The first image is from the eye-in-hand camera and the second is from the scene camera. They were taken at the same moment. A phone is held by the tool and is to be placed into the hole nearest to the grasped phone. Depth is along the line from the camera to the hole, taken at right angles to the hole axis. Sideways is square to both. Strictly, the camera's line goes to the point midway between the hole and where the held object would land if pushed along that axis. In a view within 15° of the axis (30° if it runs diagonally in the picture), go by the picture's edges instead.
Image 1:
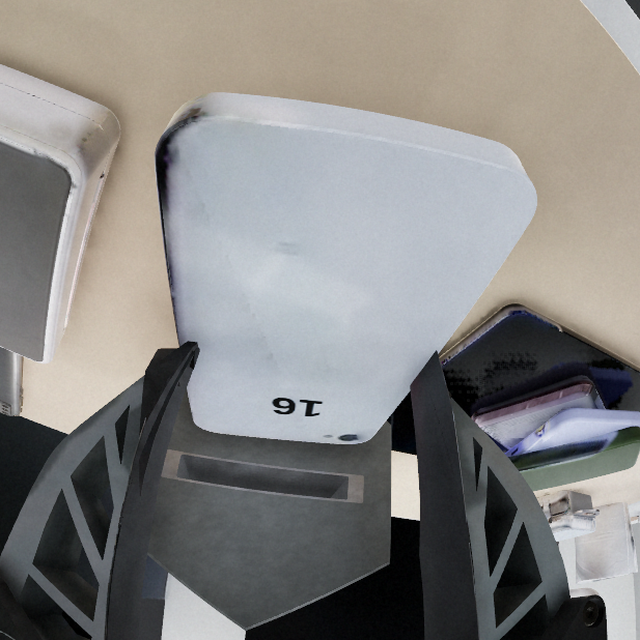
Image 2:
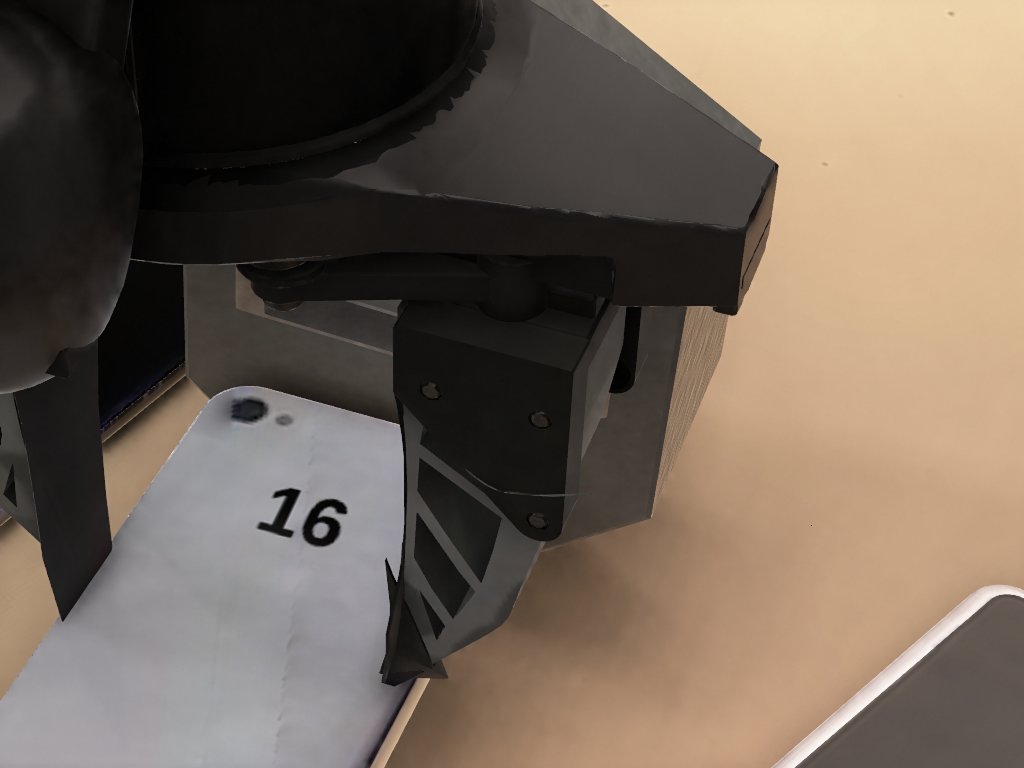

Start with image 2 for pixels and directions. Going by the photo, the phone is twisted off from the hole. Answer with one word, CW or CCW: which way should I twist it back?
CW
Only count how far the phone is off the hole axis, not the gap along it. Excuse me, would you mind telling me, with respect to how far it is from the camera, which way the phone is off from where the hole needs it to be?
Too far from the camera
